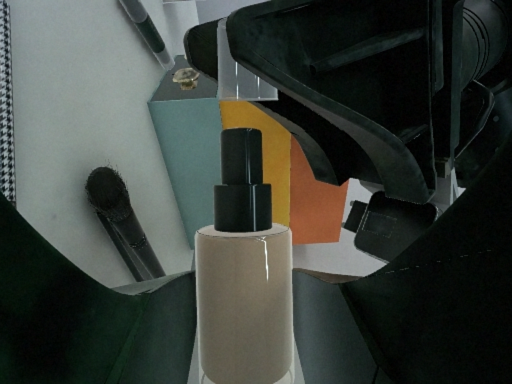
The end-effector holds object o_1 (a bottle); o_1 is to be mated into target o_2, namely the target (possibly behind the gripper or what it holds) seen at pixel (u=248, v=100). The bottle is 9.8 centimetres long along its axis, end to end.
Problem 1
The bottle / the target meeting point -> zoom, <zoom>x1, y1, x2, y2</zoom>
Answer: <zoom>100, 40, 350, 290</zoom>
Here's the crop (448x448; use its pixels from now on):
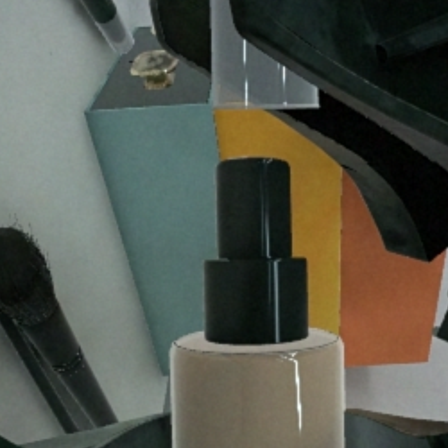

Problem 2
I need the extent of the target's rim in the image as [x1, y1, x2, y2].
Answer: [214, 107, 317, 108]

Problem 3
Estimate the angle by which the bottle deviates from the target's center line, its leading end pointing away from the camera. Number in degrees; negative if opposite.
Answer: 13.6

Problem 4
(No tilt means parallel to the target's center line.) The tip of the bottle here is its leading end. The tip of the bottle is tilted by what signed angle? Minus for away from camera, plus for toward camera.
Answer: -13.6°

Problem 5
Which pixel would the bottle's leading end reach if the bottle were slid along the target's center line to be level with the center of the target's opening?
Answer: [250, 108]

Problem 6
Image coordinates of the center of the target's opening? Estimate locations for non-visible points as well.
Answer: [265, 108]

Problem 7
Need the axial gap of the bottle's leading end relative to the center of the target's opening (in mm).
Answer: 11 mm

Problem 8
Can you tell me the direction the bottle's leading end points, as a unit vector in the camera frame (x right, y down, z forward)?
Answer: [-0.02, -1.00, -0.04]

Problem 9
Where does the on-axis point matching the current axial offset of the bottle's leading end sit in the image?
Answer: [266, 161]

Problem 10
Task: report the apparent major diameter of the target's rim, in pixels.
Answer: 103 px

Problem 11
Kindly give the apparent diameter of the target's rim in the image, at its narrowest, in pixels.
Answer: 1 px

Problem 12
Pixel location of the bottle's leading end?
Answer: [252, 161]

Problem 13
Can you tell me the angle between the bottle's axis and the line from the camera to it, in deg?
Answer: 81.1 degrees
